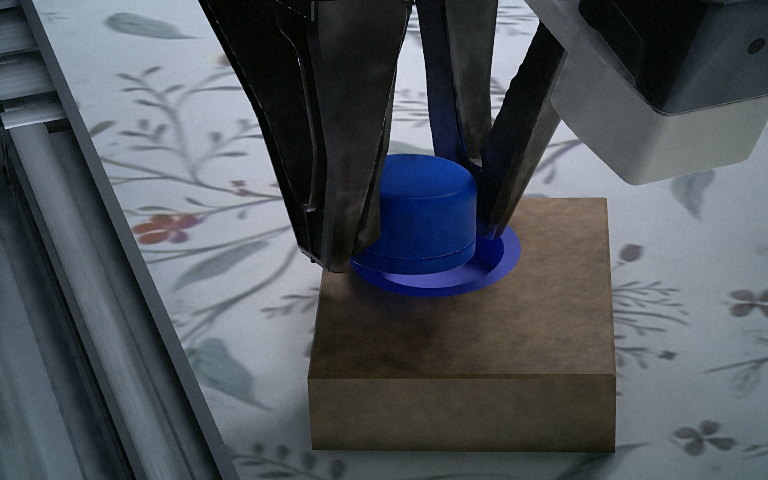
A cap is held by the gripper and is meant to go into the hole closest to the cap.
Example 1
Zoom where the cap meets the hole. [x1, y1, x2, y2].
[230, 60, 580, 410]
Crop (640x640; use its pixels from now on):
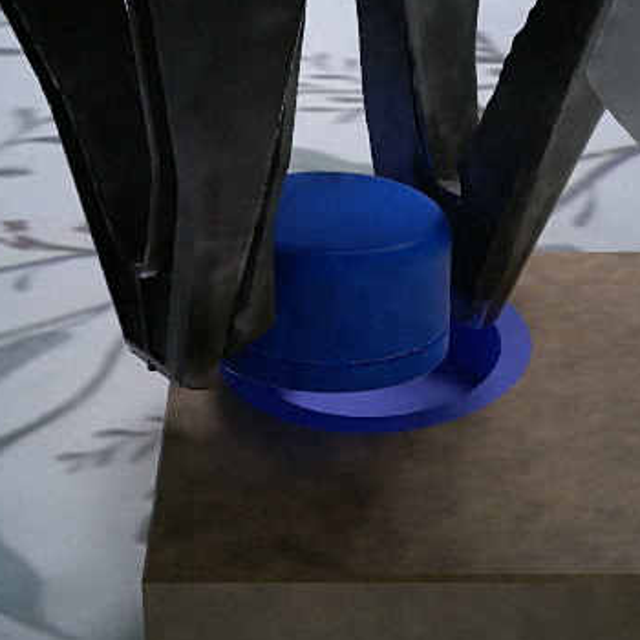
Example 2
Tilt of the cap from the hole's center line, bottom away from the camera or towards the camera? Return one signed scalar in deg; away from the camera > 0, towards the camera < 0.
-7
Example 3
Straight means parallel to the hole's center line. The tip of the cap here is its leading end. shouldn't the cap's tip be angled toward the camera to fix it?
no
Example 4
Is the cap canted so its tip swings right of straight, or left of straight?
Left
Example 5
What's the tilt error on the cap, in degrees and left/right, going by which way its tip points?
4° left
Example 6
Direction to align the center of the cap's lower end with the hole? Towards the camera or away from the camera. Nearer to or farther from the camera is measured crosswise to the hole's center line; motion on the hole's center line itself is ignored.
away
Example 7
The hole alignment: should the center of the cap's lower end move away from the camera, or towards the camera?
away
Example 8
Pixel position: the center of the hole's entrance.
[373, 347]
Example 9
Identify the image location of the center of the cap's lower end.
[325, 342]
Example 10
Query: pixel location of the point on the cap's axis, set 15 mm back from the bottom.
[329, 230]
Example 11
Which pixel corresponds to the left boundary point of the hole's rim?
[245, 351]
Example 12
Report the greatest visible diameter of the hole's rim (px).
256 px
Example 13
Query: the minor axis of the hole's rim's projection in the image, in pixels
136 px
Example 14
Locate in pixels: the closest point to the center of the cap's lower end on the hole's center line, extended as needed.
[372, 312]
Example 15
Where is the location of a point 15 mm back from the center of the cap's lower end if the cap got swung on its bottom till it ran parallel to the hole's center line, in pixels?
[321, 237]
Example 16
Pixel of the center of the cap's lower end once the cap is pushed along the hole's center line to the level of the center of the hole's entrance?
[326, 376]
